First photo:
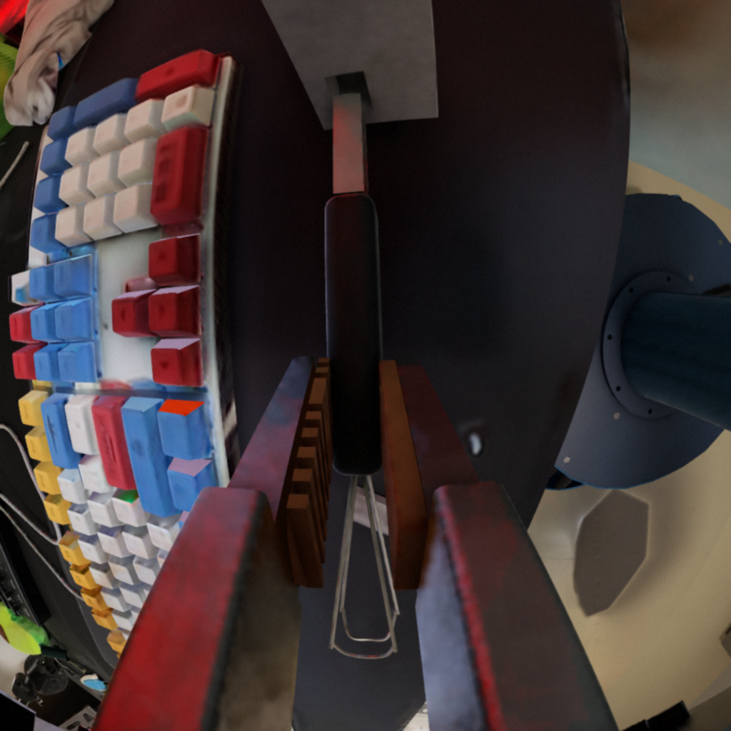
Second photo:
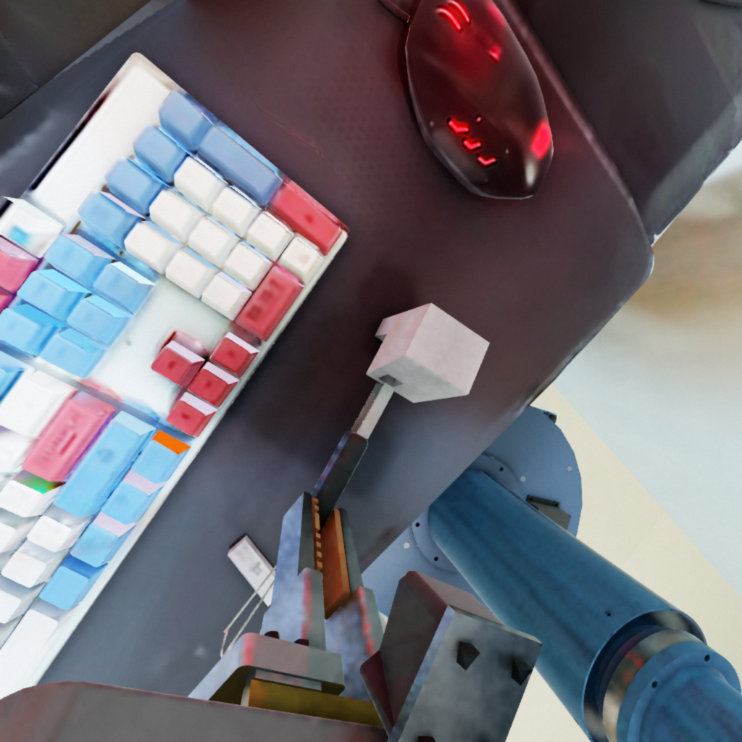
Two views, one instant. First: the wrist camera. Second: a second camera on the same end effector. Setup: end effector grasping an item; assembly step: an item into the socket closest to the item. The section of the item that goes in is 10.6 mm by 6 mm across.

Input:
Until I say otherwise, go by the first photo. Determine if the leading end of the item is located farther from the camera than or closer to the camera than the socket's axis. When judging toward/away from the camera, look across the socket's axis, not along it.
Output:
Farther

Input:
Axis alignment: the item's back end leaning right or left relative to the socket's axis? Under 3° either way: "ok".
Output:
ok

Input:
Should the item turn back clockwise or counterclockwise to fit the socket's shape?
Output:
counterclockwise

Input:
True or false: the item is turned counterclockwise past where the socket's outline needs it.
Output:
False

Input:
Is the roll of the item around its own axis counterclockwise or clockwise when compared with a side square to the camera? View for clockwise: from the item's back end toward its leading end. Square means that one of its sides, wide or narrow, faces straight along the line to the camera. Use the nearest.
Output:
Counterclockwise

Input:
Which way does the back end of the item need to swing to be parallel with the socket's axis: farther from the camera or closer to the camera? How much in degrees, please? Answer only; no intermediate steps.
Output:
6° closer

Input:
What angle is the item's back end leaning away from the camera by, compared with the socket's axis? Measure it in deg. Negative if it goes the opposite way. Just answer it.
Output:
6

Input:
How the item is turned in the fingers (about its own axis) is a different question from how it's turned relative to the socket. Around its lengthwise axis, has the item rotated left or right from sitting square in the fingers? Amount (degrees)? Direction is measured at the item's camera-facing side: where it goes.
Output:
7° left

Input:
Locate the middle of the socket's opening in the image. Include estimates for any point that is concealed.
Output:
[349, 93]

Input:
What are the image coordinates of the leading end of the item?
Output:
[350, 106]

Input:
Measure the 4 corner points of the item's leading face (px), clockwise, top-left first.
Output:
[333, 94], [360, 91], [365, 117], [341, 120]

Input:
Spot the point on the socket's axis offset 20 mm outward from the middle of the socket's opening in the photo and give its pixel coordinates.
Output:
[349, 156]

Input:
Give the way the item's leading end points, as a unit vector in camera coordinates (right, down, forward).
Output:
[-0.03, -1.00, -0.03]

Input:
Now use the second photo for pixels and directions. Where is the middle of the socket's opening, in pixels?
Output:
[390, 380]

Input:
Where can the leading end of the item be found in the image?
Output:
[386, 385]

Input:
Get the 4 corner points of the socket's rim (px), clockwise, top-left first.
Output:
[378, 378], [388, 374], [403, 383], [392, 387]

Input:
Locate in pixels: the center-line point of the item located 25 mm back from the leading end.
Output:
[360, 431]

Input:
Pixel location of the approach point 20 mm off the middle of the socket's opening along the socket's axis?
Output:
[371, 418]

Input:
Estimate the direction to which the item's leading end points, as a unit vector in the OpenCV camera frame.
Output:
[0.48, -0.86, 0.18]

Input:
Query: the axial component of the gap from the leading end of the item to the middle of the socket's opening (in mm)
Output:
2

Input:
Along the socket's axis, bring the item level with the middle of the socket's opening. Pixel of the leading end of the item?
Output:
[388, 381]

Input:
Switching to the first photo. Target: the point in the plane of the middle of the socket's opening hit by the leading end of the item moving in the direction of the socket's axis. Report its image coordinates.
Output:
[350, 100]
